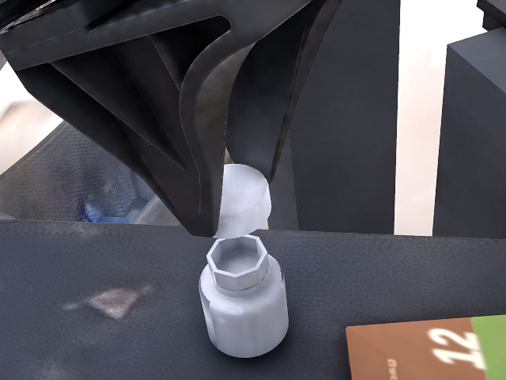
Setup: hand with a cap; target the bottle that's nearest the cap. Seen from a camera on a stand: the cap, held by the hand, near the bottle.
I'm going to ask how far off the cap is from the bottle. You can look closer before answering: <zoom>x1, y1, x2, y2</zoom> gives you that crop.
<zoom>150, 140, 310, 300</zoom>
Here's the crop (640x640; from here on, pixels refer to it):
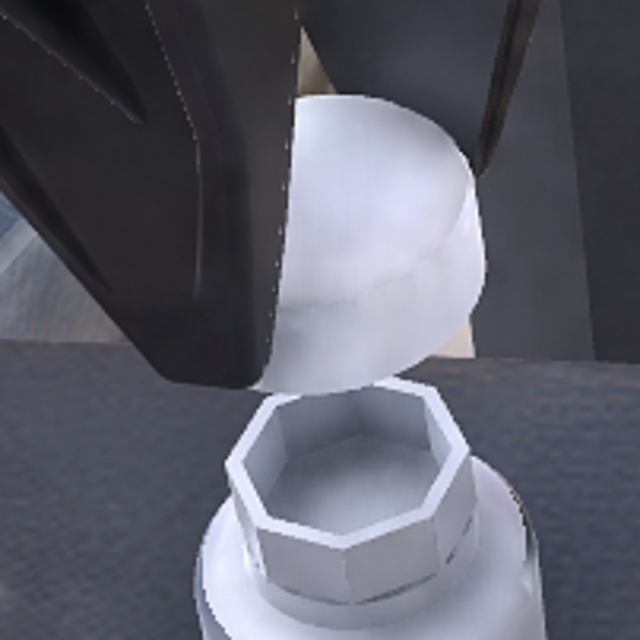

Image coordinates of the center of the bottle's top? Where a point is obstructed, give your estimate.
(346, 455)

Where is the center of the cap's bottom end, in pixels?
(328, 292)

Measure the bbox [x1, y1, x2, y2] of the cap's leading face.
[171, 187, 486, 407]

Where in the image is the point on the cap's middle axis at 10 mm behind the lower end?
(308, 204)

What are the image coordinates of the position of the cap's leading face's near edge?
(348, 403)

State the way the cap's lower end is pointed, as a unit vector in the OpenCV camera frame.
[0.14, 0.74, 0.66]

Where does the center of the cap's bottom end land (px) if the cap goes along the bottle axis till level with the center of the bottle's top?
(359, 464)

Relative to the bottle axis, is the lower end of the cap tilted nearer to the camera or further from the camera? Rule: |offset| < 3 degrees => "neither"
neither

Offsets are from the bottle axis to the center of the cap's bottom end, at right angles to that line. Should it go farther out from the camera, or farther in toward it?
Farther out from the camera, 1 mm.

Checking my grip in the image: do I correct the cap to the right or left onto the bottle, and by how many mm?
Left, 1 mm

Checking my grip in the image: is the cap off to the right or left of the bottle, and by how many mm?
Right, 1 mm

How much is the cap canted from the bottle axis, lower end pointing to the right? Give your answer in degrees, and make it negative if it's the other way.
+1
